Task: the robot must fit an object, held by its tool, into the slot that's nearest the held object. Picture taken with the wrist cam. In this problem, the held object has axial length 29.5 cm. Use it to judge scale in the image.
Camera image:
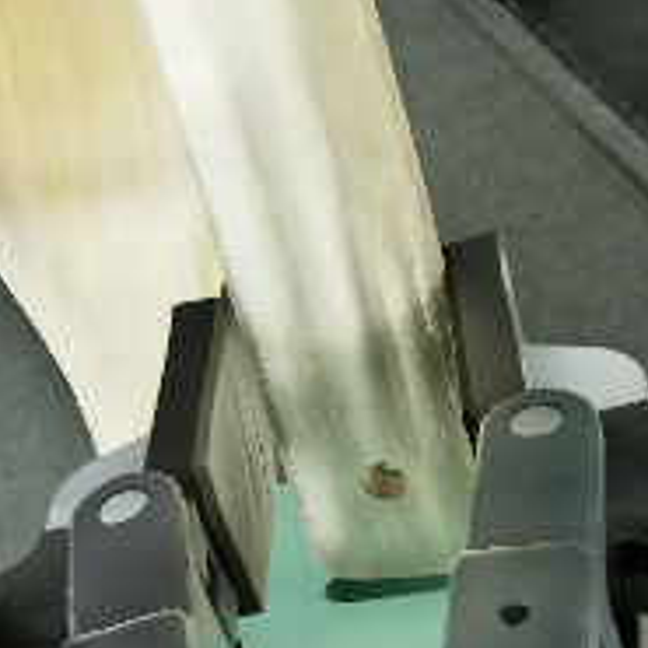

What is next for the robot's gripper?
Tilt the object's tail end 14 degrees away from the camera, pivoting on its leading end. Move the object 1.5 mm toward the camera. Then slide it straight in.
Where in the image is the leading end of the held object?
(412, 561)
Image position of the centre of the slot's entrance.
(419, 577)
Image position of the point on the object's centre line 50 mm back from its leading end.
(325, 280)
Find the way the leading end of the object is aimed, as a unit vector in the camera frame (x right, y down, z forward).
[0.24, 0.76, 0.61]
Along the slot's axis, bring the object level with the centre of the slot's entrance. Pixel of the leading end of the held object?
(416, 572)
